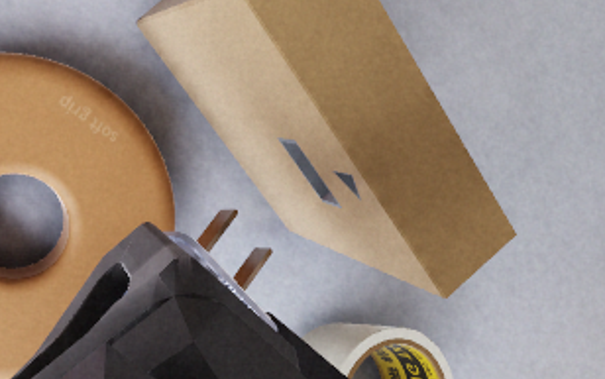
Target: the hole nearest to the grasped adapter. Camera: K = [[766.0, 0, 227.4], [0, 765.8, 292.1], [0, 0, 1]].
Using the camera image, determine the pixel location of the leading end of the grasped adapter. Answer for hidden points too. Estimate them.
(247, 230)

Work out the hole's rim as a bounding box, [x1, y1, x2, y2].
[280, 141, 338, 204]

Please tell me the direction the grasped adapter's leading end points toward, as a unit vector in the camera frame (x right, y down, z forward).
[0.56, -0.77, 0.32]

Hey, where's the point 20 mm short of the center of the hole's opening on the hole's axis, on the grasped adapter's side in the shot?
(244, 229)

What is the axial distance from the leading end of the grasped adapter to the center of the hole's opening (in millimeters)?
19.7 mm

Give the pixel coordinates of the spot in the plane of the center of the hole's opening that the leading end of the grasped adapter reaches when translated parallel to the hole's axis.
(311, 174)

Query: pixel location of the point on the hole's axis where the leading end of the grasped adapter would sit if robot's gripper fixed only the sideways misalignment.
(245, 228)

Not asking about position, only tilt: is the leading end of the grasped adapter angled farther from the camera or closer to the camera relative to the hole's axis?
farther

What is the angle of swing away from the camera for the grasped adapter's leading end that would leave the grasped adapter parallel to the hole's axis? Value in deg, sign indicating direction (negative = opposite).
-15

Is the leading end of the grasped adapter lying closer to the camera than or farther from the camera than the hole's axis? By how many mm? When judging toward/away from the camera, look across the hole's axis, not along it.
closer, 0.4 mm

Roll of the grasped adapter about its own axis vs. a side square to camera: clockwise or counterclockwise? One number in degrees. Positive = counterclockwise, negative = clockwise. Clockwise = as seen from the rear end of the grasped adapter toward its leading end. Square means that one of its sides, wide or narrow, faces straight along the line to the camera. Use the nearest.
-28
